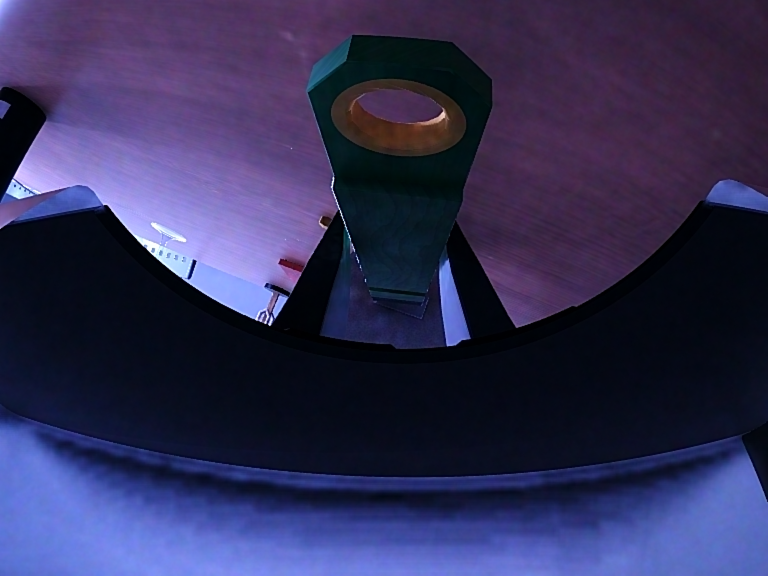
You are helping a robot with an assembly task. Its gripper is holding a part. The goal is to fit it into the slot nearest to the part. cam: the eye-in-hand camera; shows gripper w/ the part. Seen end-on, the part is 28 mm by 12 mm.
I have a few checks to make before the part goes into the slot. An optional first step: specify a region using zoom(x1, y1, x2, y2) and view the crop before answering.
zoom(320, 210, 480, 370)
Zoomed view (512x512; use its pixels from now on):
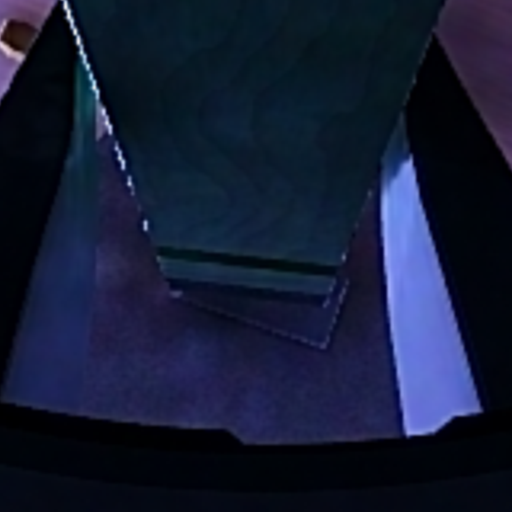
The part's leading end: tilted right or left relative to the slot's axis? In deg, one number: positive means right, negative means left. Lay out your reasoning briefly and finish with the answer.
Leading end at [250, 265]
50 mm back along its center line: [251, 200]
If it were straight, that would be at [253, 183]
The difference has a component of 2.6 px left
At about 7.19 px/mm, that's 2.6 / 7.19 = 0.4 mm
Its back end leans asin(0.4 / 50) = 0° that way
Answer: 0
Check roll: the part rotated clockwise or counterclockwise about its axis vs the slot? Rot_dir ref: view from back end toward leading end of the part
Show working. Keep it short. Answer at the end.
Across its leading end, its midline runs from [172, 256] to [328, 274]
Matched to the slot, that would run from [176, 239] to [325, 291]
So it's rolled about 13° counterclockwise
Answer: counterclockwise
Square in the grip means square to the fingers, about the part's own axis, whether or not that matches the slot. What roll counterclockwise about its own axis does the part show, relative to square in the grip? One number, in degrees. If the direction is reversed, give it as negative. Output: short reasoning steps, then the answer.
Across its leading end, its midline runs from [172, 256] to [328, 274]
Square in the fingers, that would run from [171, 264] to [329, 266]
So it's rolled about 6° clockwise
Answer: -6
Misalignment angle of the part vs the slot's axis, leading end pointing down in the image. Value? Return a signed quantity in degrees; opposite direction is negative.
-3
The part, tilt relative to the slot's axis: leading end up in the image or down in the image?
up
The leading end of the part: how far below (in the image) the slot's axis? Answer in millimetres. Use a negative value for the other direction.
-3.8
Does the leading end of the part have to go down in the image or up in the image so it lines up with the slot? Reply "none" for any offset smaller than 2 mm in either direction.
down
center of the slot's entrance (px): [259, 287]
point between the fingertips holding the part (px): [250, 45]
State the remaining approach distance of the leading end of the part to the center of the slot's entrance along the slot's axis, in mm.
Unclear when looking along the axis: roughly 0 to 6 mm. A side view would settle it.
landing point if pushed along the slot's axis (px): [250, 266]
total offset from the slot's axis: 4.1 mm
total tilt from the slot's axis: 3°
